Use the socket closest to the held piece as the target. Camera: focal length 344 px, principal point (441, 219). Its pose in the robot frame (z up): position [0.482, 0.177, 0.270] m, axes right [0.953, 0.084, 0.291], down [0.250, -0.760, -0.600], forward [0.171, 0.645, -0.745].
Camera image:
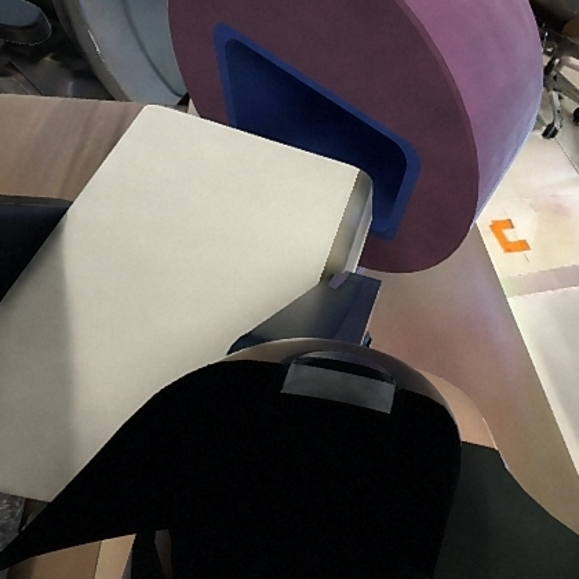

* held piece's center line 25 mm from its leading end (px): (211, 301)
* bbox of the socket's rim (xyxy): [220, 29, 412, 237]
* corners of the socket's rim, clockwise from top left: (220, 29), (412, 150), (383, 237), (239, 143)
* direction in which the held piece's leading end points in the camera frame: [0.21, -0.89, 0.41]
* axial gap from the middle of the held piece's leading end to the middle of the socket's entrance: 9.4 mm
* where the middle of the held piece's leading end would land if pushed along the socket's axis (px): (311, 147)
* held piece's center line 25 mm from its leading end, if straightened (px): (140, 261)
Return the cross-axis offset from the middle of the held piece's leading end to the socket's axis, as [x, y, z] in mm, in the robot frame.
[0.2, -0.1, 0.3]
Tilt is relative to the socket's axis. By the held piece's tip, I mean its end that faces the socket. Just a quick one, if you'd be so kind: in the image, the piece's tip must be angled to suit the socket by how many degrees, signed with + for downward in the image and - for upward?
+26°
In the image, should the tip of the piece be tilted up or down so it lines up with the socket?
down
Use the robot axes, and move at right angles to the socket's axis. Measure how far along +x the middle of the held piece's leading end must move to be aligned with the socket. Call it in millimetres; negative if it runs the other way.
+0.2
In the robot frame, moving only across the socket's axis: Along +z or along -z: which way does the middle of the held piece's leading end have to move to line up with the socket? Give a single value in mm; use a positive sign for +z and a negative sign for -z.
+0.3
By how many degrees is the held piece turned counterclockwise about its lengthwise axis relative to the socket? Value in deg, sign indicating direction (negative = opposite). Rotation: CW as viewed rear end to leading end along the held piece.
+1
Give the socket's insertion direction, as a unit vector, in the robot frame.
[0.39, 0.92, 0.00]
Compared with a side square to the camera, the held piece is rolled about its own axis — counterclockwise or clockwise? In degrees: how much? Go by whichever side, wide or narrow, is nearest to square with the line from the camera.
23 degrees counterclockwise
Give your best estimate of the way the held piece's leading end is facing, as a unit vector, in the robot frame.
[0.05, 0.96, 0.29]
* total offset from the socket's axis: 0.4 mm
